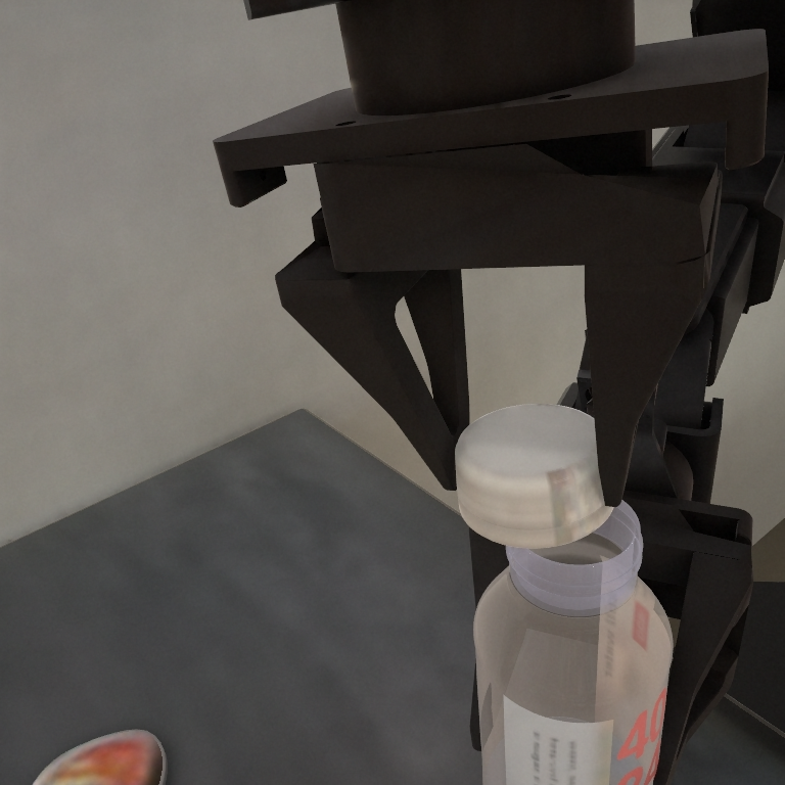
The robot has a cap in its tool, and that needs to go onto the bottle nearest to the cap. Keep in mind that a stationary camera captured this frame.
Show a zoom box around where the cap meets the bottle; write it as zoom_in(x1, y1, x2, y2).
zoom_in(330, 340, 690, 700)
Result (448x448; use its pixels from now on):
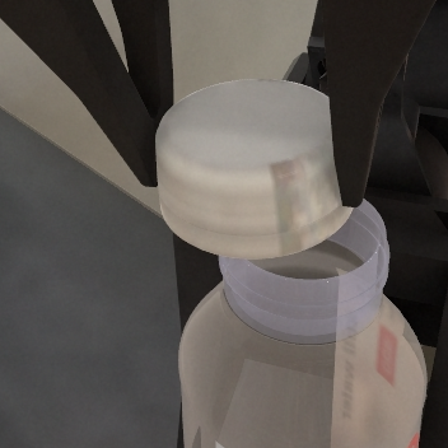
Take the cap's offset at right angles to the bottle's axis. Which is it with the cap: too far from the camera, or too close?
Too far from the camera, 2.2 mm.
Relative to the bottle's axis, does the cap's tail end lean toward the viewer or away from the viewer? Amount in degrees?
Away, 2 degrees
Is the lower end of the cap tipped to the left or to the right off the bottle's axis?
Right
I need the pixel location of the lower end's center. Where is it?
(256, 199)
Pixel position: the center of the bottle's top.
(302, 225)
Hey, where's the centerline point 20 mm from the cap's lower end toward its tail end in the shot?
(248, 122)
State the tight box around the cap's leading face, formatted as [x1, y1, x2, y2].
[161, 146, 355, 262]
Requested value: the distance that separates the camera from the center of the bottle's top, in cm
21.2 cm
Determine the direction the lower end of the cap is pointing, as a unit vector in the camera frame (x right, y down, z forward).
[0.17, 0.87, 0.46]
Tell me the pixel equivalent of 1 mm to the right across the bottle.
4.7
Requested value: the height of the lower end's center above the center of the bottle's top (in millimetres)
5.0 mm
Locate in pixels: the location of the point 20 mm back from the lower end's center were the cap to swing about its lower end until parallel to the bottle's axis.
(255, 124)
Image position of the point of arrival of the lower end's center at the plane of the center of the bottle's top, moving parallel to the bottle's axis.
(256, 217)
